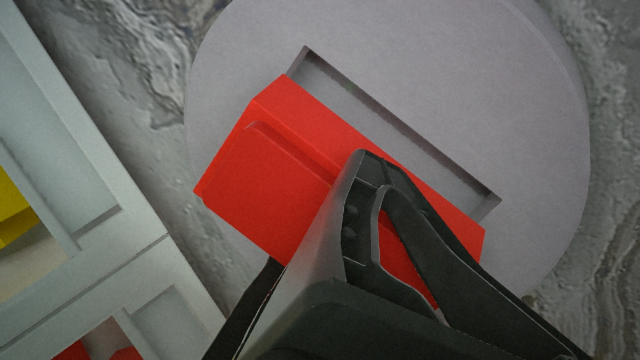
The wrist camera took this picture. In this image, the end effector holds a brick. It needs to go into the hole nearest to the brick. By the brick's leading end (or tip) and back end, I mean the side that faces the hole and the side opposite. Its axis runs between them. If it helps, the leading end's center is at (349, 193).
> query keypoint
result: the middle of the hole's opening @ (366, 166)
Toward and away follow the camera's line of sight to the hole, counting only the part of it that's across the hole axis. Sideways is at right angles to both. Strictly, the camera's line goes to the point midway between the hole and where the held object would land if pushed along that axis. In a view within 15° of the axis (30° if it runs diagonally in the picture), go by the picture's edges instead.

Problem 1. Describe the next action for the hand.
It's lined up and straight, so push it straight in.

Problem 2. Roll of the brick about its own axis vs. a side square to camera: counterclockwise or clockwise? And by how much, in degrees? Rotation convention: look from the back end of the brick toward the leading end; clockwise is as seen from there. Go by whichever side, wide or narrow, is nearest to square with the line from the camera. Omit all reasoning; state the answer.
clockwise, 8°

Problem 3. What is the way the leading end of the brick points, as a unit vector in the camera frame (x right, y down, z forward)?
[0.31, -0.44, 0.84]

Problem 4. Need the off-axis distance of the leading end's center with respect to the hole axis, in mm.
1.5 mm
